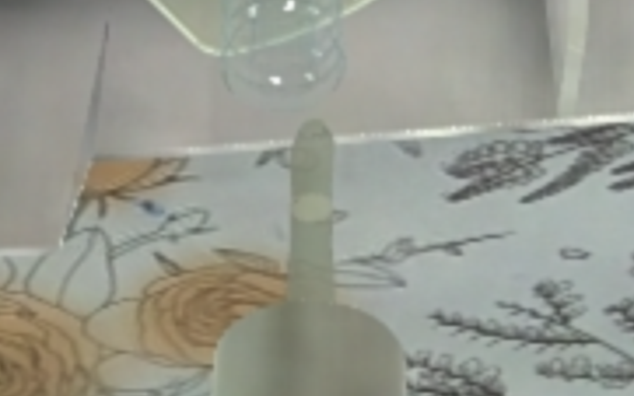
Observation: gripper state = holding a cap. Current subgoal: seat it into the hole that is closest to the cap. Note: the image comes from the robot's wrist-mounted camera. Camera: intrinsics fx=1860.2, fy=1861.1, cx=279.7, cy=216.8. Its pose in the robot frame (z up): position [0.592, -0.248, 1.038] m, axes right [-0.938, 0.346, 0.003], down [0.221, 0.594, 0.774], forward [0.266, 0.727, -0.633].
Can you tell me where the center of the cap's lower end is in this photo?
(312, 127)

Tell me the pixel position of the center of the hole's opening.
(282, 75)

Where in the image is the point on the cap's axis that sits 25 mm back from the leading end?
(309, 341)

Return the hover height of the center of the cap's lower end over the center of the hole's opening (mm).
4 mm

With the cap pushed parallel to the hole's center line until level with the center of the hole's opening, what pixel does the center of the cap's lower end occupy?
(312, 95)

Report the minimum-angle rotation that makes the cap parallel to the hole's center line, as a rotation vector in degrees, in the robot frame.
[-4, 0, 0]

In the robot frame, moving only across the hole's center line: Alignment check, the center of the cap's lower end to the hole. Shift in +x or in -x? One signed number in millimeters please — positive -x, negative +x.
-2

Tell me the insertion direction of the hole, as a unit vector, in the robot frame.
[0.00, 0.00, -1.00]

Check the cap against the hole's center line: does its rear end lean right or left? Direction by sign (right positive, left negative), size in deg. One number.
-1

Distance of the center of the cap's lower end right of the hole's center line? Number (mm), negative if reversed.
+3

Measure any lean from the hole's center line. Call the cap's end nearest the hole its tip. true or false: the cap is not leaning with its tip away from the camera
false

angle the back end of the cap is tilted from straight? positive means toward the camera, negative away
+4°

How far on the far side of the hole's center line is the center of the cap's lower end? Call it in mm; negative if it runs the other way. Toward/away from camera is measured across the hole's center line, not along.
+3

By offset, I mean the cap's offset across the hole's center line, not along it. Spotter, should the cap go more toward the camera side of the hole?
Yes

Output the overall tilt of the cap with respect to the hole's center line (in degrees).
4°
